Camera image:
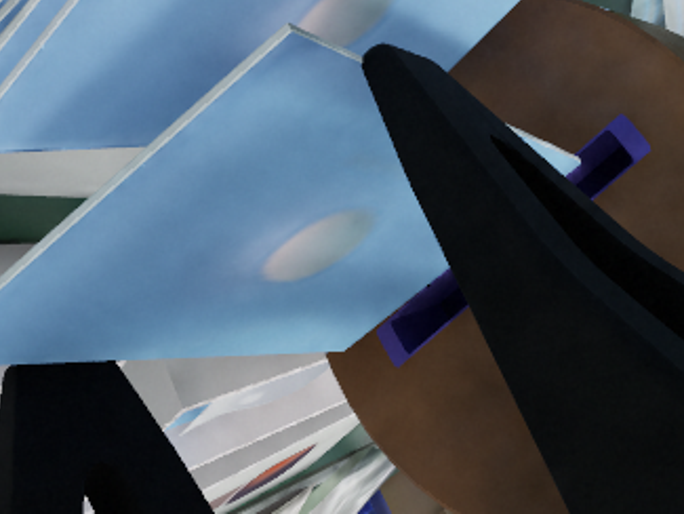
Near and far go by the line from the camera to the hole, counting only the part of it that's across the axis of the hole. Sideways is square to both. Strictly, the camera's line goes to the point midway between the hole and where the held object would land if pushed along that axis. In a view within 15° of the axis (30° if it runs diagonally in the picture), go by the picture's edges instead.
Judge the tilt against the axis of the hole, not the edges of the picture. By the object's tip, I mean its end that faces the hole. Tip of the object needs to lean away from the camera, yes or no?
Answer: No
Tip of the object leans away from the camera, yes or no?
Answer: Yes
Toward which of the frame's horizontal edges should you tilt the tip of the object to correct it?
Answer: Toward the top edge
